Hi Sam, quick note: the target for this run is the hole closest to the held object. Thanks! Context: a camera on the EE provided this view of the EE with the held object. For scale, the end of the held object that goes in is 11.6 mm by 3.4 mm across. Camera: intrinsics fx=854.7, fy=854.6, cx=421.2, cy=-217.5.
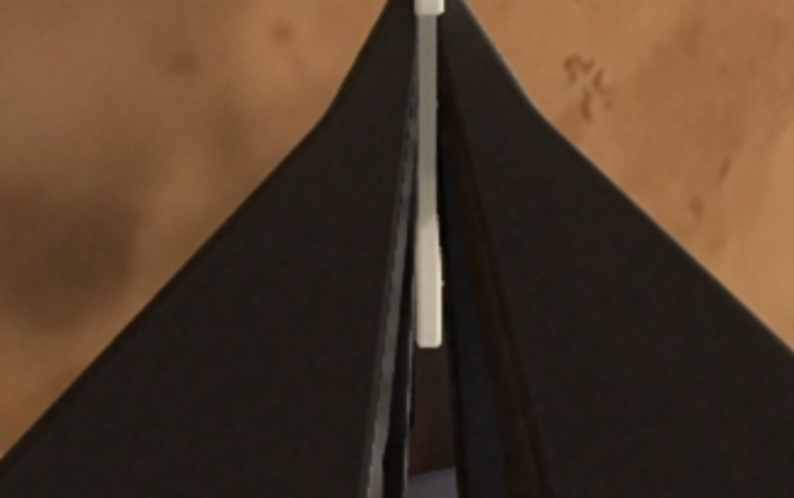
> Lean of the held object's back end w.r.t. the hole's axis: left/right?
Right
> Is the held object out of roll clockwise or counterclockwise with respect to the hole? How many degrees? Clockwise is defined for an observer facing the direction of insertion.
Clockwise, 1 deg
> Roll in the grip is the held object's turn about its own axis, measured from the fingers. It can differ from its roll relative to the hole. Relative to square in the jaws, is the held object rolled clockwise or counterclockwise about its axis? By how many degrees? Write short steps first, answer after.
Across its leading end, its midline runs from [416, 311] to [440, 311]
Square in the fingers, that would run from [416, 311] to [440, 311]
So it's rolled about 0°
Answer: 0 deg
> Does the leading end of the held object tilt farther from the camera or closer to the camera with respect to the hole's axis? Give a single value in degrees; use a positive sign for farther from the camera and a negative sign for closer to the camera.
+9
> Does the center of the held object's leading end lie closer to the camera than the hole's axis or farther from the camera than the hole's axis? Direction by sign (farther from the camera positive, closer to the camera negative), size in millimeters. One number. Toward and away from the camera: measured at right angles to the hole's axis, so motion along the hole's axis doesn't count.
+7.2
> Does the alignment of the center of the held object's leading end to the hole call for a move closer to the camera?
Yes
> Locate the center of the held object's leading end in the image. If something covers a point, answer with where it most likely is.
[428, 311]
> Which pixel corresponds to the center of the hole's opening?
[392, 385]
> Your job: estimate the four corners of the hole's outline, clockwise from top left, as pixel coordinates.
[372, 344], [413, 335], [413, 432], [367, 442]
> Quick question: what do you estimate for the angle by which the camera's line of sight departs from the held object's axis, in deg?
40 deg
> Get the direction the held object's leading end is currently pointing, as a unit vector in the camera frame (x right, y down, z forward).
[0.00, 0.95, 0.31]
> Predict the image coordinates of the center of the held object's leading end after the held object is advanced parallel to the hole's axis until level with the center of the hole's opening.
[430, 319]
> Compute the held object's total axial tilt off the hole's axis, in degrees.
15 deg
